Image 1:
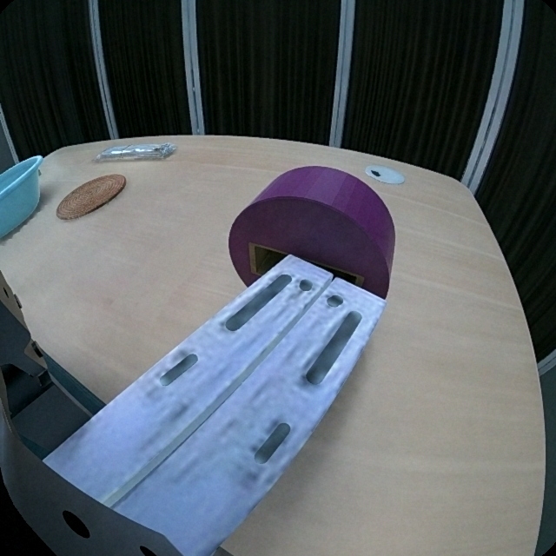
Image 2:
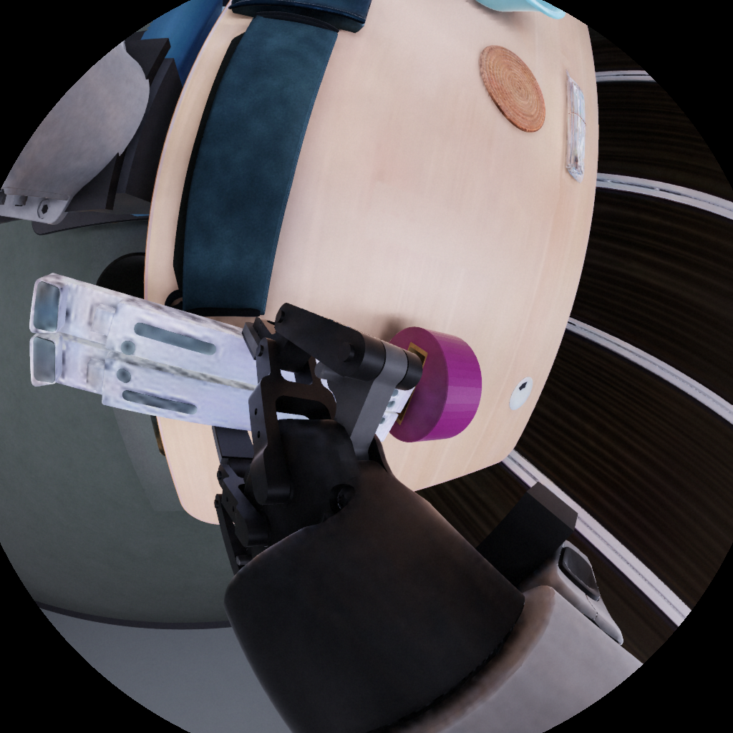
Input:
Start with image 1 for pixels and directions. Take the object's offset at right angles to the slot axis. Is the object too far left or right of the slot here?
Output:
right
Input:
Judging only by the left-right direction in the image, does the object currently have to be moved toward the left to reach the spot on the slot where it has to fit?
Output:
Yes
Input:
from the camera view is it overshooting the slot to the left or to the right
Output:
to the right
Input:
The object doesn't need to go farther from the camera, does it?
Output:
Yes, it does.
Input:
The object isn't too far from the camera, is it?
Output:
No, it isn't.
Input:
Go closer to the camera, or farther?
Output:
Farther.
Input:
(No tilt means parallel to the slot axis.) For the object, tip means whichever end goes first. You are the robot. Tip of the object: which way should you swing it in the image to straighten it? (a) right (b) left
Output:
b
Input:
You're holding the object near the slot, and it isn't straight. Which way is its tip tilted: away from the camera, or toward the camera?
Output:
away
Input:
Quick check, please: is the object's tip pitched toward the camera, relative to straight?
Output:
No
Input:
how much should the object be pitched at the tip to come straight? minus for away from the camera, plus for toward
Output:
+6°
